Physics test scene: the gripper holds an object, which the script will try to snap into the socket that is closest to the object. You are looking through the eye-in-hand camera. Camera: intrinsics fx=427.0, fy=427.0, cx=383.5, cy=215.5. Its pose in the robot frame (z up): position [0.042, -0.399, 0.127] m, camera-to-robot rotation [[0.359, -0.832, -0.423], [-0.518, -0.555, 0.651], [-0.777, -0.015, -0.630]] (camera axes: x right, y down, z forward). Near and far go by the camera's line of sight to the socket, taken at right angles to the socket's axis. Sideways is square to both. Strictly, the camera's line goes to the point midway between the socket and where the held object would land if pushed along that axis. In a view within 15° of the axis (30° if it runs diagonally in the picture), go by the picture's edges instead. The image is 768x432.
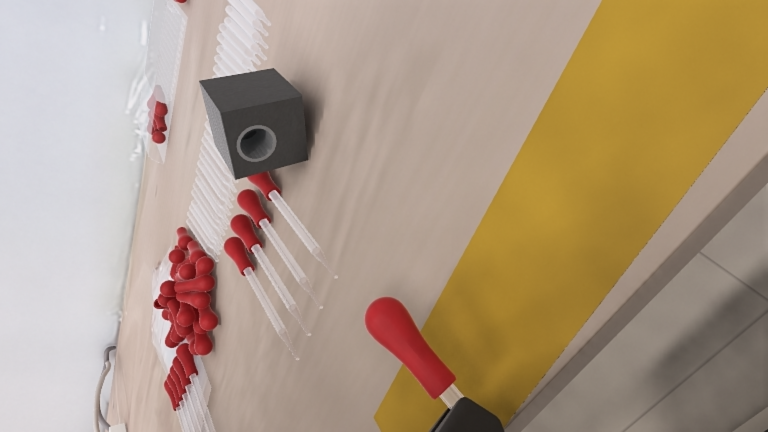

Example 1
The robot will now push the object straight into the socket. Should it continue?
No. Tilt the object's tail end 4° left and 21° towards the camera, pivoting on its leading end. Then guide it straight in.
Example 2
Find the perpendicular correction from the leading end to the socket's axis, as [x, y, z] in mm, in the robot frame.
[0.3, 0.0, 0.4]
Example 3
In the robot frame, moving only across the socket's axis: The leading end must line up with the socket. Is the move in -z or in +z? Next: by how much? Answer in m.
0.0004 m +z
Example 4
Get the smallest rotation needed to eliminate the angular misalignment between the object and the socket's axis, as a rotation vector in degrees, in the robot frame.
[-18, 0, 12]
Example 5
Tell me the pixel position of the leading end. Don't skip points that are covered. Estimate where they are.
(372, 302)
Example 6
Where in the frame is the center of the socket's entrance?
(257, 143)
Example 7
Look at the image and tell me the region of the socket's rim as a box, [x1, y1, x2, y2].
[240, 128, 273, 158]
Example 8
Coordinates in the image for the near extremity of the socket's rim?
(248, 131)
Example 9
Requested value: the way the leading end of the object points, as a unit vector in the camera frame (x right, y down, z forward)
[-0.65, -0.69, 0.32]
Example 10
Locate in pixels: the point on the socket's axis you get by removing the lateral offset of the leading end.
(371, 301)
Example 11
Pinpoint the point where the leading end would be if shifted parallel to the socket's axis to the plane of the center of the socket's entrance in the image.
(257, 144)
